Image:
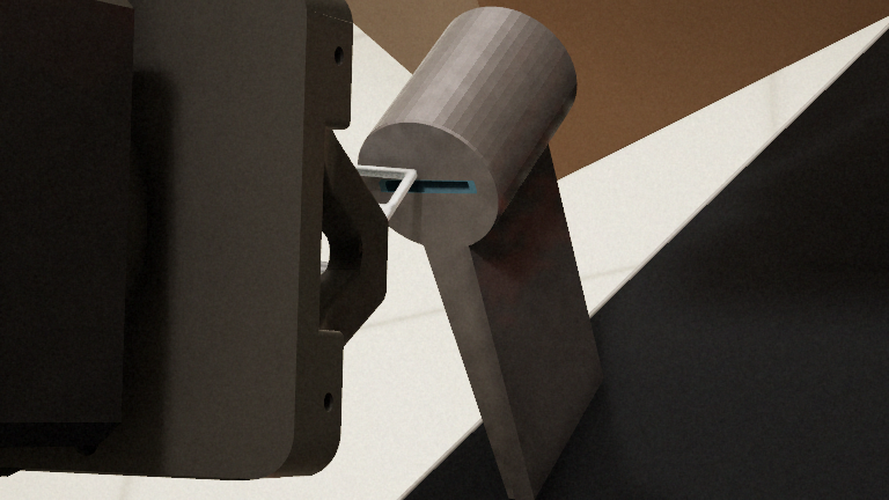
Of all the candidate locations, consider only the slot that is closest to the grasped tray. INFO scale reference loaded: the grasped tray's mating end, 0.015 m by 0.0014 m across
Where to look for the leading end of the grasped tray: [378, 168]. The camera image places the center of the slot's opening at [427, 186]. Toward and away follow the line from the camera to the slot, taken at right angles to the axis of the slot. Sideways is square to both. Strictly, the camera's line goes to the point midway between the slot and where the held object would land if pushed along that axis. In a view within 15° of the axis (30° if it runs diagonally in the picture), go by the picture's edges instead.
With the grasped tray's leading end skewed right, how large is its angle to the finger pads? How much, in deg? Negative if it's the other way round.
1
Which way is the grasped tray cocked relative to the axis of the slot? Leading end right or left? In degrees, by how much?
left, 1 degree
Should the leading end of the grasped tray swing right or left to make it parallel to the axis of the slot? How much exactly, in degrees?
right, 1 degree
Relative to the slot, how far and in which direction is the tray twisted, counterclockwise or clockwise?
It's twisted 5° clockwise.
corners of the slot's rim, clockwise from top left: [384, 180], [467, 181], [470, 192], [387, 191]
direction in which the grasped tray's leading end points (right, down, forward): [0.37, -0.60, 0.71]
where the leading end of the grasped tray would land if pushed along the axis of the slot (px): [383, 161]
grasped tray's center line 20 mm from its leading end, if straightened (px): [330, 235]
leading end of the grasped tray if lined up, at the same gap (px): [422, 193]
